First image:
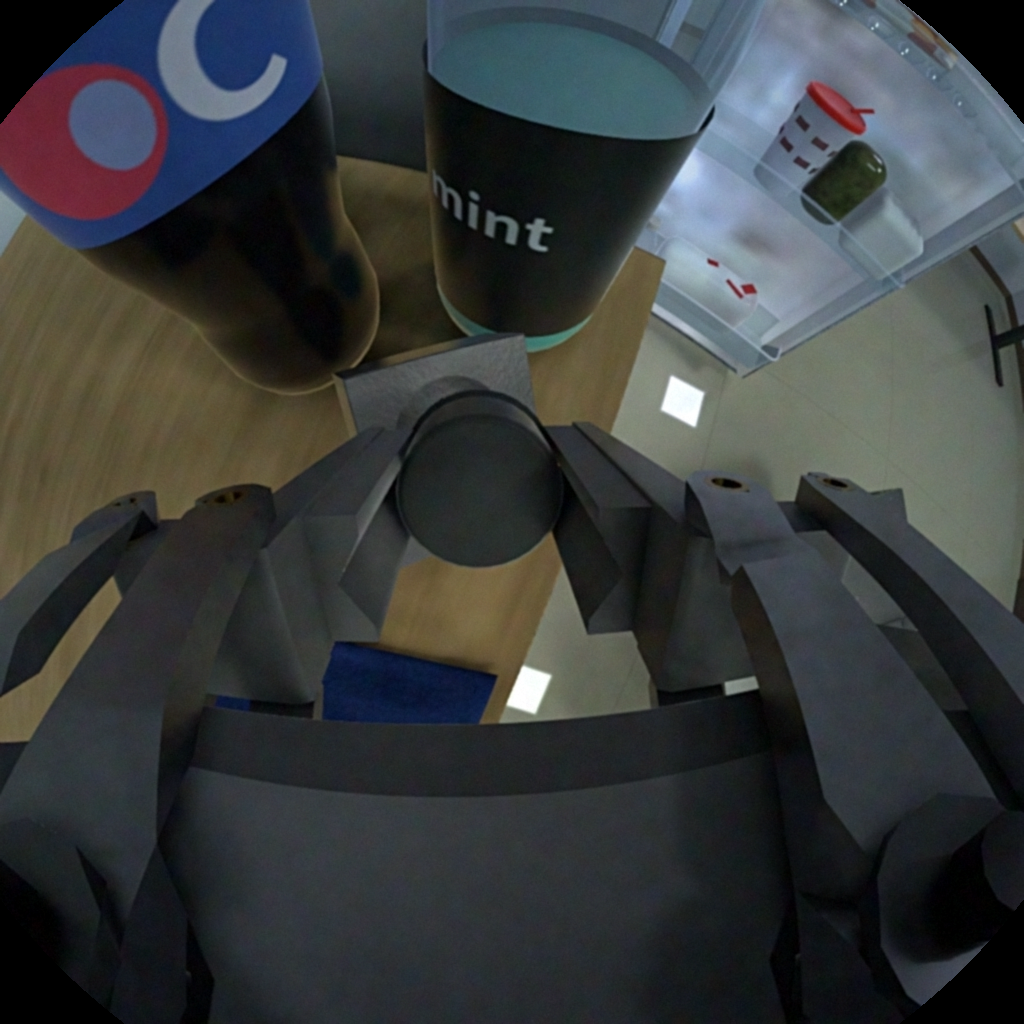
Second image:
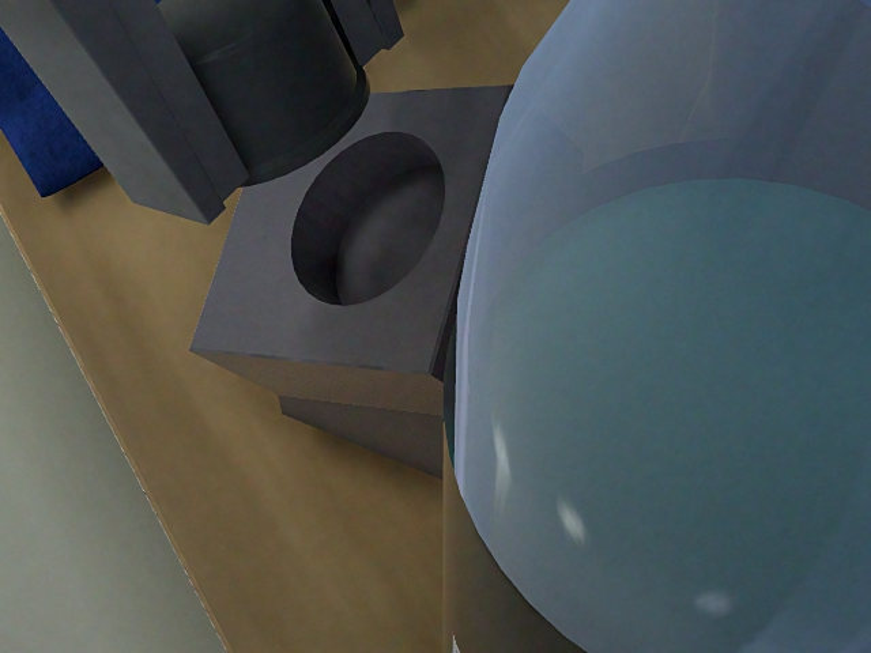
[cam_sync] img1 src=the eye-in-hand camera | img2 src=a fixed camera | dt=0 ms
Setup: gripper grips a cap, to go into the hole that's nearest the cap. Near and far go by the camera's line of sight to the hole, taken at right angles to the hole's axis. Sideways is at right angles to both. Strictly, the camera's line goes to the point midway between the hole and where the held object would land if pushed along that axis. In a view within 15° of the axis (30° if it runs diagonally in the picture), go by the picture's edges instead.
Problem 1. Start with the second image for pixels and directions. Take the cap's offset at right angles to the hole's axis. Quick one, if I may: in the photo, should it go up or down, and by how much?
Down, 5.1 mm

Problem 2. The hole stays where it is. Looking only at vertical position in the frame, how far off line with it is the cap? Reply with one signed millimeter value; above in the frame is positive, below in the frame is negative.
+5.1 mm

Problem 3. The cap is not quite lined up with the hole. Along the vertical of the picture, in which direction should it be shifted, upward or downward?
Downward

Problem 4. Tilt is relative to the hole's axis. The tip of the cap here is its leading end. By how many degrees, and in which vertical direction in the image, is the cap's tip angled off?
22.3° down
